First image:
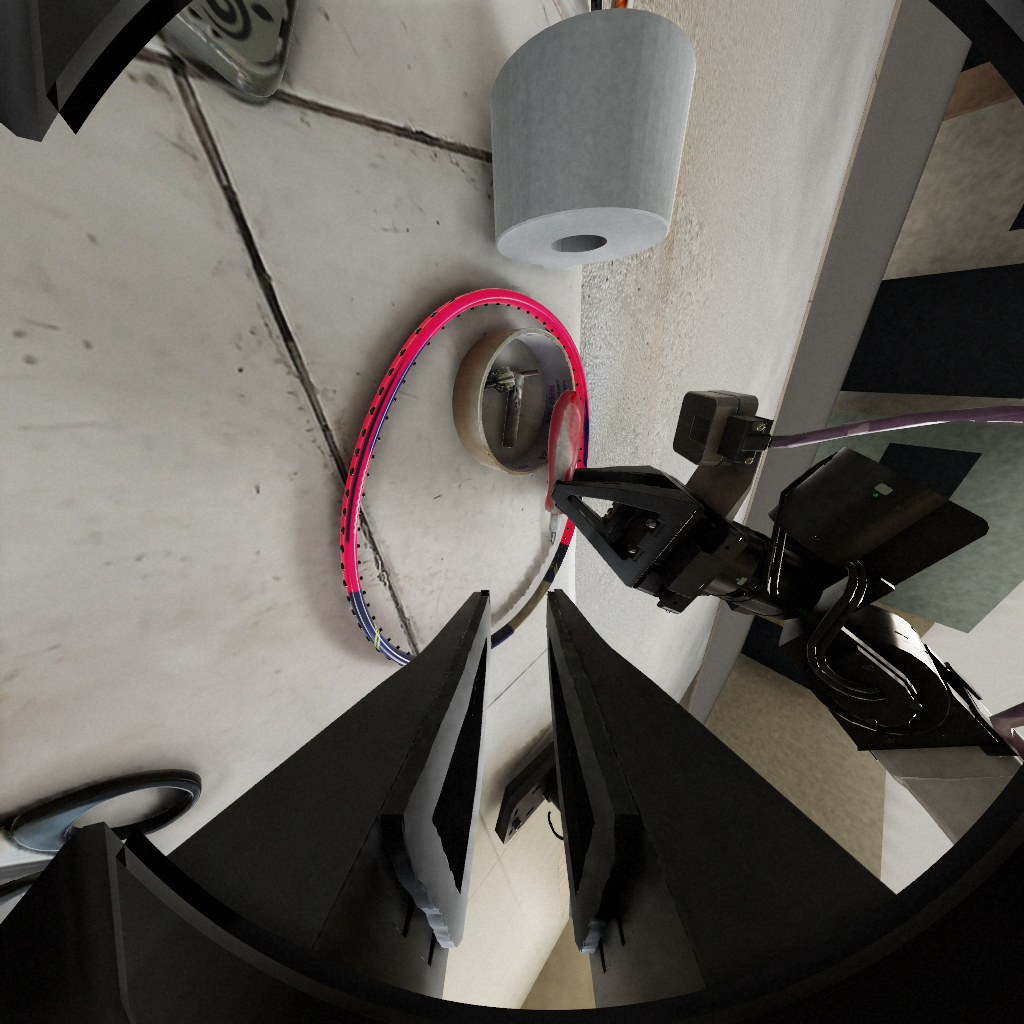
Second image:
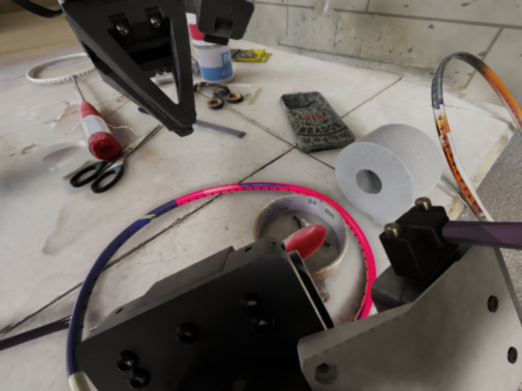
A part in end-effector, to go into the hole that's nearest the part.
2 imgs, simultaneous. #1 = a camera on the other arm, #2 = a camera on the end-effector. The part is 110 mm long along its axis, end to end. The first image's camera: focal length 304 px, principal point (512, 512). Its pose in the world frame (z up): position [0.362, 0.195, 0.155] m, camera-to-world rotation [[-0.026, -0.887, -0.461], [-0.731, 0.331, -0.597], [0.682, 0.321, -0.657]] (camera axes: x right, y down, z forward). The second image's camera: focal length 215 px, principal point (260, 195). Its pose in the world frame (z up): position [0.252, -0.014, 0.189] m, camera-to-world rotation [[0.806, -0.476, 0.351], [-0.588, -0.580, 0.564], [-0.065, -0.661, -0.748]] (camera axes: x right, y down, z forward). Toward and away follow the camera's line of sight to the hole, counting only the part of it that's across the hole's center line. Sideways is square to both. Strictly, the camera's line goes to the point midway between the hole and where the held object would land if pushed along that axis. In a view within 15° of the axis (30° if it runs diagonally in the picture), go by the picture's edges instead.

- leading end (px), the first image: (570, 390)
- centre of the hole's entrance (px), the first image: (578, 244)
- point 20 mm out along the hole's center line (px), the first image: (575, 296)
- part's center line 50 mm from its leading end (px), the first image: (561, 470)
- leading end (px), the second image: (324, 228)
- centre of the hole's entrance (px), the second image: (368, 182)
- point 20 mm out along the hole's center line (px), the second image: (353, 192)
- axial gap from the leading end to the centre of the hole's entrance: 64 mm
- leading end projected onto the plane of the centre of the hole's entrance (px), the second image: (373, 191)
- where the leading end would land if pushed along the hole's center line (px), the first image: (578, 250)
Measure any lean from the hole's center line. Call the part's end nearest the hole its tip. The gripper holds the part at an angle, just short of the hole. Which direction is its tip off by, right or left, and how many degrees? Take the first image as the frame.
Right, 3 degrees
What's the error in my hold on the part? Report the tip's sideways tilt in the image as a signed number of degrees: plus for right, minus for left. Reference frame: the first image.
3°
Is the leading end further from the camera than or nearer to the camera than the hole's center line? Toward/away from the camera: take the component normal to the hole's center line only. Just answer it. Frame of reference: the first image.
further
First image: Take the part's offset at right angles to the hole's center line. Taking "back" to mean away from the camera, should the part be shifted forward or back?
forward
